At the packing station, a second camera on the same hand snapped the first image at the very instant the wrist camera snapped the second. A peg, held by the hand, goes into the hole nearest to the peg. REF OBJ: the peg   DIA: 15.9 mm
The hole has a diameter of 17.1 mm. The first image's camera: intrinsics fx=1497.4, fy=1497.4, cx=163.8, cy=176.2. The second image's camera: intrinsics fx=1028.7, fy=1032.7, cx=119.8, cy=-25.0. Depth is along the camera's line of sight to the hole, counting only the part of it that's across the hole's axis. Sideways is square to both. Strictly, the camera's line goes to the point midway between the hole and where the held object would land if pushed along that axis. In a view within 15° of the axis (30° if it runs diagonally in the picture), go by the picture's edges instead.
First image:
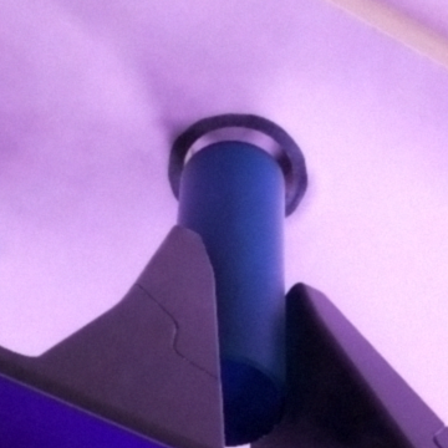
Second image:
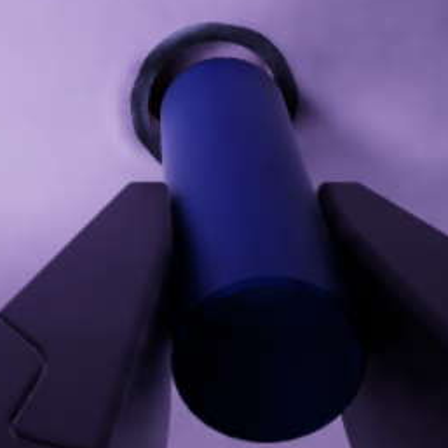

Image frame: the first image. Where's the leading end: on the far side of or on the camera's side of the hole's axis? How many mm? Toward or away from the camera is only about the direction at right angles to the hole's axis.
0 mm

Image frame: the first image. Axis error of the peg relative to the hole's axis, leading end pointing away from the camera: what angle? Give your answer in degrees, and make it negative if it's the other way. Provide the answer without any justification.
0

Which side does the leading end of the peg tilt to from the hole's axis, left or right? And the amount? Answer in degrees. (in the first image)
left, 5 degrees
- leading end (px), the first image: [232, 182]
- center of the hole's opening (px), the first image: [238, 174]
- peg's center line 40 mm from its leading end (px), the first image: [224, 354]
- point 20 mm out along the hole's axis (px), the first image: [224, 249]
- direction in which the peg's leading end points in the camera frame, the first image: [0.06, -0.56, 0.83]
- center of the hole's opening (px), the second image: [213, 104]
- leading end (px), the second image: [222, 114]
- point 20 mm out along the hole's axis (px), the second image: [239, 172]
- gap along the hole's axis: 3 mm
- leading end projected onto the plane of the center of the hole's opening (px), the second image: [218, 104]
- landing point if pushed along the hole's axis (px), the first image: [234, 171]

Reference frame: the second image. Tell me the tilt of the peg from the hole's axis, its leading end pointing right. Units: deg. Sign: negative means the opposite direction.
5

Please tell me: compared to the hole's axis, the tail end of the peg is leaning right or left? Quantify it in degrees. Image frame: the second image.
left, 5 degrees
